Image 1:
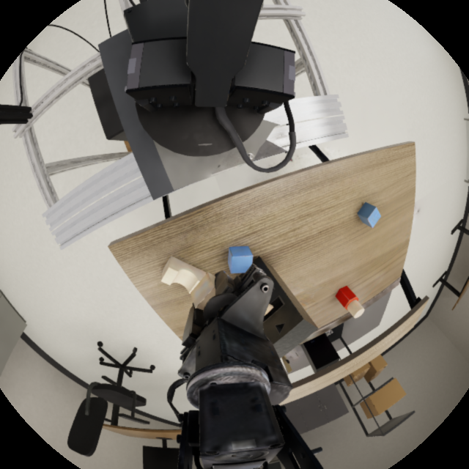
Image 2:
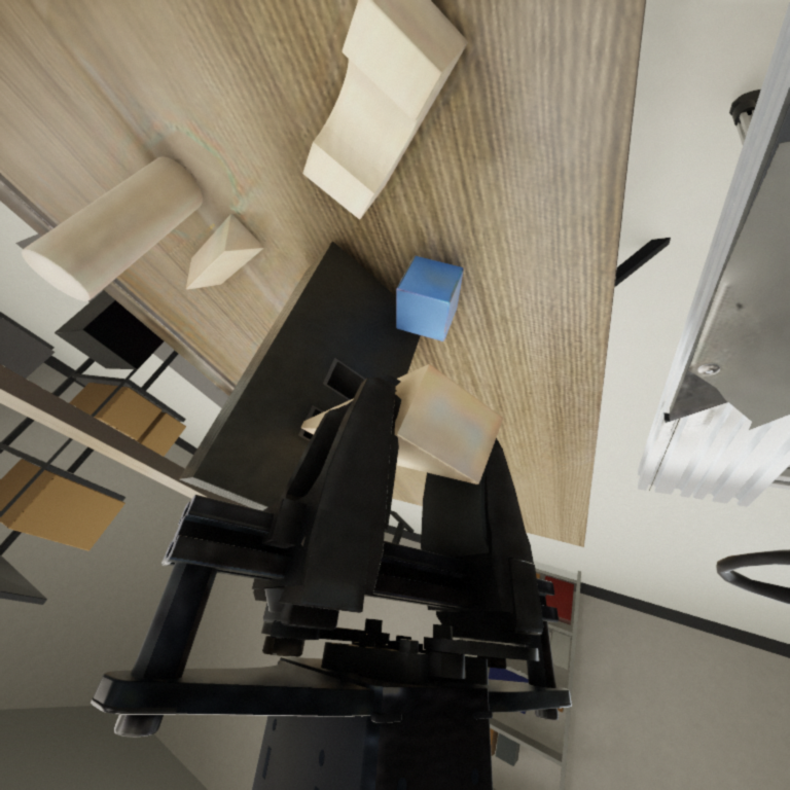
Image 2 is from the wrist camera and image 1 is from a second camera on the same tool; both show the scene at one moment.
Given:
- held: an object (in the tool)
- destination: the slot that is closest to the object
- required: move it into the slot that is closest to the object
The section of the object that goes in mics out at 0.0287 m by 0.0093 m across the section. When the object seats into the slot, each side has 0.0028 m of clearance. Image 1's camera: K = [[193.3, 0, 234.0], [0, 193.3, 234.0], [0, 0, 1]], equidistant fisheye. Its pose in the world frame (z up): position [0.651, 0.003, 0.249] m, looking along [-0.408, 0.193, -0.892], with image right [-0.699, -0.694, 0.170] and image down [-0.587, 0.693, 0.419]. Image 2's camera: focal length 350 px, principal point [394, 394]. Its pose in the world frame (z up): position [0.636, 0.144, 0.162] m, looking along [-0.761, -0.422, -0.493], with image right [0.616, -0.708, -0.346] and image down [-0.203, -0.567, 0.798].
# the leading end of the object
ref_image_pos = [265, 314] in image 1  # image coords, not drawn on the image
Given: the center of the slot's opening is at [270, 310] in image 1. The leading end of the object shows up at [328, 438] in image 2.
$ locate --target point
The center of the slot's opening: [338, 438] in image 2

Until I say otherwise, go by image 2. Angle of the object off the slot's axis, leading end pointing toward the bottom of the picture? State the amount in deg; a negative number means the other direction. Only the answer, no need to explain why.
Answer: -3
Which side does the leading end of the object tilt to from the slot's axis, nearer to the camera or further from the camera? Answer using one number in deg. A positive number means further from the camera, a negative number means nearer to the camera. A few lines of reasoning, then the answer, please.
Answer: Leading end at [328, 438]
50 mm back along its center line: [378, 434]
If it were straight, that would be at [392, 423]
The difference has a component of 15.1 px nearer to the camera
At about 2.2 px/mm, that's 15.1 / 2.2 = 6.9 mm
Its back end leans asin(6.9 / 50) = 8° that way, so its leading end points further from the camera
Answer: +8
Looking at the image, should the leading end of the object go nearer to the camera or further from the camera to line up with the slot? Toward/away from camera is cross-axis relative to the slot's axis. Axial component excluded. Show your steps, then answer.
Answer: Image 2: leading end at [328, 438], slot at [338, 438]
Image 1: leading end at [265, 314], slot at [270, 310]
Let g be the gap along the axis, d the offset away from image 2's camera, and s the offset downward in image 2
s ≈ -0.9 mm
In image 2 it looks -4.4 mm out along the axis: 0.5 g + 0.87 d = -4.4
In image 1 it looks 2.5 mm out along the axis: 0.7 g + 0.19 d - 0.69 s = 2.5
Solving: g = 4.8 mm, d = -7.8 mm
Answer: further
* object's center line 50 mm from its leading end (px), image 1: [234, 303]
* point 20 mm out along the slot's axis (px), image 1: [259, 303]
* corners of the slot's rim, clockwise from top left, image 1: [258, 314], [278, 296], [283, 304], [262, 323]
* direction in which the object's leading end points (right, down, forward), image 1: [0.71, 0.48, 0.51]
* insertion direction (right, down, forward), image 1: [0.70, 0.59, 0.41]
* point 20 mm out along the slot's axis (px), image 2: [359, 433]
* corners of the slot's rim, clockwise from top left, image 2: [315, 408], [369, 440], [359, 466], [302, 435]
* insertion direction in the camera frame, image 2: [-0.62, 0.20, 0.76]
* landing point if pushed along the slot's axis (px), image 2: [323, 439]
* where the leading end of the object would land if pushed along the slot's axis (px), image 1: [267, 315]
